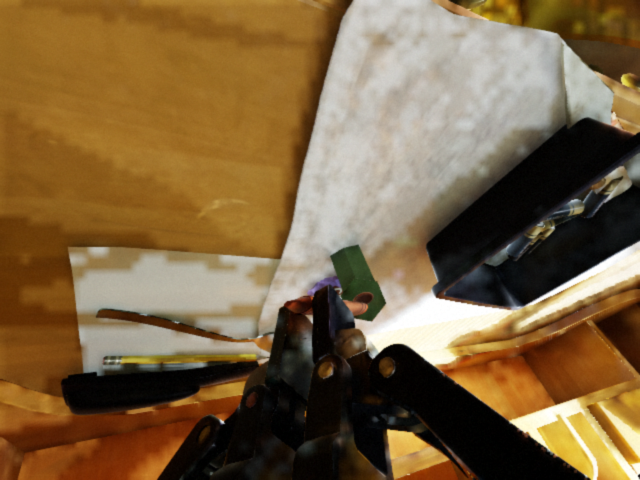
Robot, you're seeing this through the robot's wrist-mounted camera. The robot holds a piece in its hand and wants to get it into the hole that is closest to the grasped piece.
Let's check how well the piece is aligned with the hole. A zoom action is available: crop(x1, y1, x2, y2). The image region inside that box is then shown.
crop(310, 260, 410, 360)
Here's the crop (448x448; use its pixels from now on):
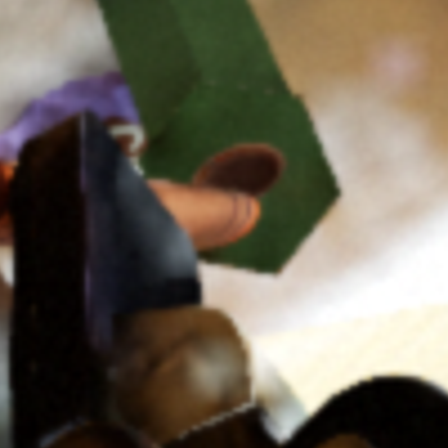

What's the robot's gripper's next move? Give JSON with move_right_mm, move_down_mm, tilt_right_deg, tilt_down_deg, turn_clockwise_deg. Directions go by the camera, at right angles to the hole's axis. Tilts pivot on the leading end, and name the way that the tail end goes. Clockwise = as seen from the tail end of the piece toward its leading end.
{"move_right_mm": 2.0, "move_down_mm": -6.4, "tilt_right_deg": 16, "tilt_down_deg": 1, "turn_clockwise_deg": 0}

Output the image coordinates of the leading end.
[221, 220]

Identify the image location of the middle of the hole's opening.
[237, 176]

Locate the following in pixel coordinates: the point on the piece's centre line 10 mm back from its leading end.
[197, 218]

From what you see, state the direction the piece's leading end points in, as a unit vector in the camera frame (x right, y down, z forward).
[0.43, 0.22, 0.87]

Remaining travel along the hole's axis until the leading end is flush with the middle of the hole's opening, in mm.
Can't tell exactly from nearly end-on: about 0 to 16 mm. A side view would help.

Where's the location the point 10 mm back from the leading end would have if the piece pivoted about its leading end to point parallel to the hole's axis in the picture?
[217, 219]

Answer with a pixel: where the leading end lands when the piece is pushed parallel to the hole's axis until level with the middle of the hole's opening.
[225, 220]
